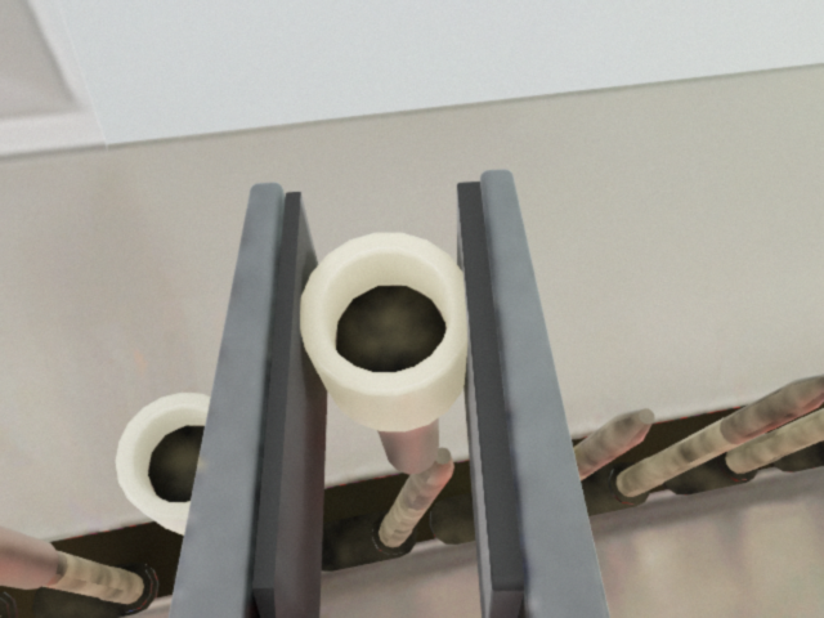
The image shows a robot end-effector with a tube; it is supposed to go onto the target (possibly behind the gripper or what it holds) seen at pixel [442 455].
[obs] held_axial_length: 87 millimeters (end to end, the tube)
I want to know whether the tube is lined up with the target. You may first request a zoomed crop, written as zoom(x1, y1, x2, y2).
zoom(350, 390, 480, 520)
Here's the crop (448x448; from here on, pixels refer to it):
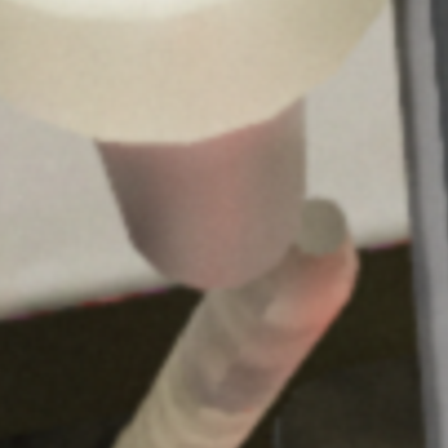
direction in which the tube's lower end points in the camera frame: [0.04, 0.36, 0.93]
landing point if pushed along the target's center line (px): (205,213)
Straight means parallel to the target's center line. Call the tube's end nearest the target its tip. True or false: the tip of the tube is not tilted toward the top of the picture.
False
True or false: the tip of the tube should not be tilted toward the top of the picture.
True
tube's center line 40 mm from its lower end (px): (184,45)
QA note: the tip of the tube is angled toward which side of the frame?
Right
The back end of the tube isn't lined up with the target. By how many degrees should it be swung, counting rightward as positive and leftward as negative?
+8°
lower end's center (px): (213,196)
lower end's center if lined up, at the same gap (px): (329,209)
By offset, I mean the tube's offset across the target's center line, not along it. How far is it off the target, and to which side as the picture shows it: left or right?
8 mm to the left
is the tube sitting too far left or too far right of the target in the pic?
too far left
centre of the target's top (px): (318,225)
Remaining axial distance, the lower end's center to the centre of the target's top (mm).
Can't tell exactly when looking along the axis: probably 0 to 13 mm. A look from the side would settle it.
